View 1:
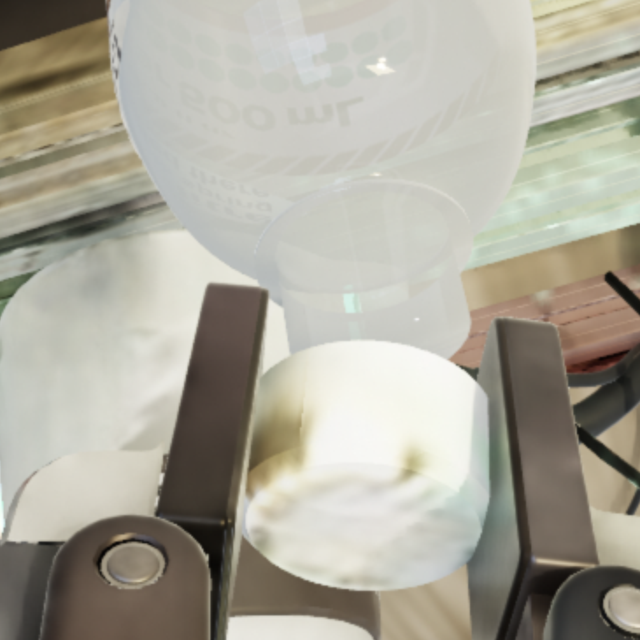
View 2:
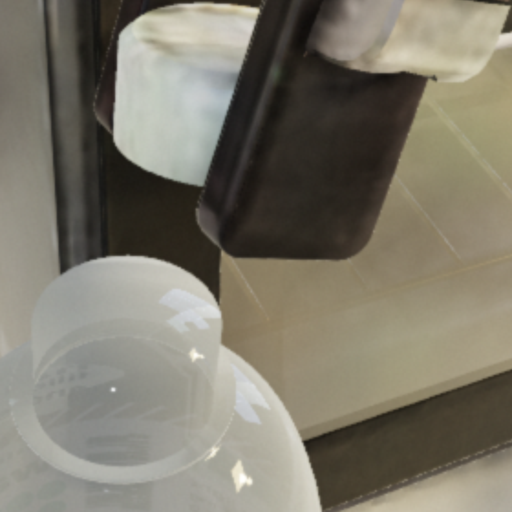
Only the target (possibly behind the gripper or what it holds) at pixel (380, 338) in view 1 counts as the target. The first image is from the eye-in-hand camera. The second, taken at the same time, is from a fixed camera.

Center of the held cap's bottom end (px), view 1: [370, 422]
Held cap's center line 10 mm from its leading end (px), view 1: [365, 498]
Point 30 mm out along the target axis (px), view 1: [421, 550]
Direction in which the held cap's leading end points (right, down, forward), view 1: [0.04, -0.78, 0.62]
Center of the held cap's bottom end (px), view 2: [222, 141]
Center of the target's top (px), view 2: [128, 321]
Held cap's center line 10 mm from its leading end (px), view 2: [229, 67]
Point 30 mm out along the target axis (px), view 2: [136, 142]
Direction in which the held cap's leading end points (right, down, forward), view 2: [-0.14, 0.89, 0.44]
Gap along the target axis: 20.5 mm
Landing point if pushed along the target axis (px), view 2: [210, 256]
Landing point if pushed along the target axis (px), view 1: [343, 271]

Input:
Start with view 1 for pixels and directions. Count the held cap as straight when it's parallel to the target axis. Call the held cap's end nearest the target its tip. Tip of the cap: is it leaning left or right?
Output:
Right.

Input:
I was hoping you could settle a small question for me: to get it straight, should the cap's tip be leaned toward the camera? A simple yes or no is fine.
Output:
Yes

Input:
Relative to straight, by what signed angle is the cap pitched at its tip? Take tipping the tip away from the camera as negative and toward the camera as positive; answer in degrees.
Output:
-10°

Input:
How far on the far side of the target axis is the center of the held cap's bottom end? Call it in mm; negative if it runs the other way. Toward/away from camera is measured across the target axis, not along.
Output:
-16.0

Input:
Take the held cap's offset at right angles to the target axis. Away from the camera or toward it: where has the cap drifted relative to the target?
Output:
Toward it

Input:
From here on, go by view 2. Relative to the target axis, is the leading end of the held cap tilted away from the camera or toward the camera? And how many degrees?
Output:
Toward, 15°

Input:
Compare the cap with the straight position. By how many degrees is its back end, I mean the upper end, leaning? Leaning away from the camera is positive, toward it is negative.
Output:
+15°
